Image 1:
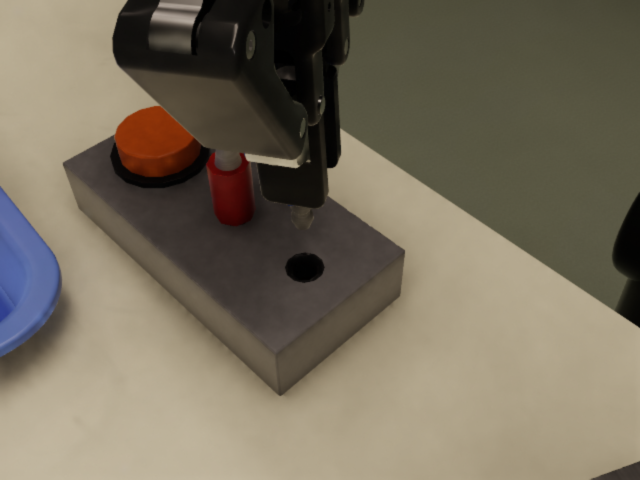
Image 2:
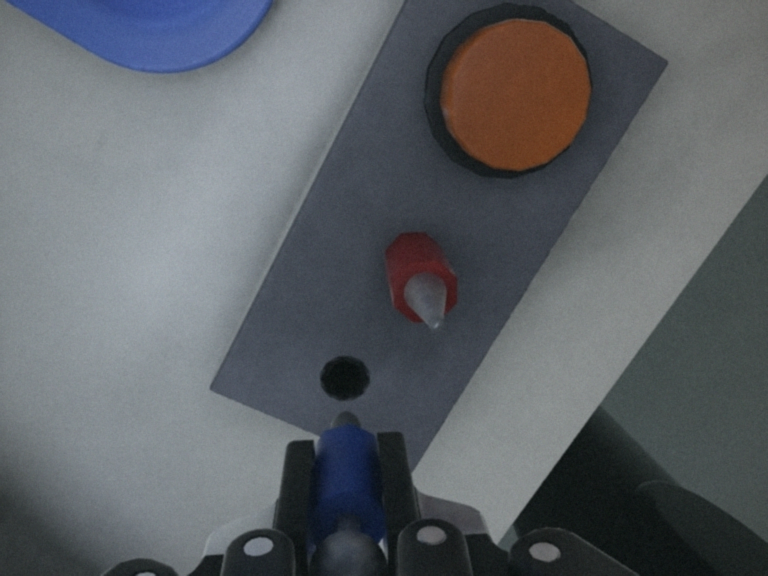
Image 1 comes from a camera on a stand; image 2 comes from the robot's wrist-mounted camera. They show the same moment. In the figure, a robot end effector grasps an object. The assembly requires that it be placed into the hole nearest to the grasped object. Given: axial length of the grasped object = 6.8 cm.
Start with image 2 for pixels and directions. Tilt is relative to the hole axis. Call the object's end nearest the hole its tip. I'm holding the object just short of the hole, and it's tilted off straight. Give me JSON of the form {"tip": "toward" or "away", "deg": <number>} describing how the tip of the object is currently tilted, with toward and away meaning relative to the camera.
{"tip": "away", "deg": 2}
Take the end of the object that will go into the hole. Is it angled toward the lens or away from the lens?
Away from the lens
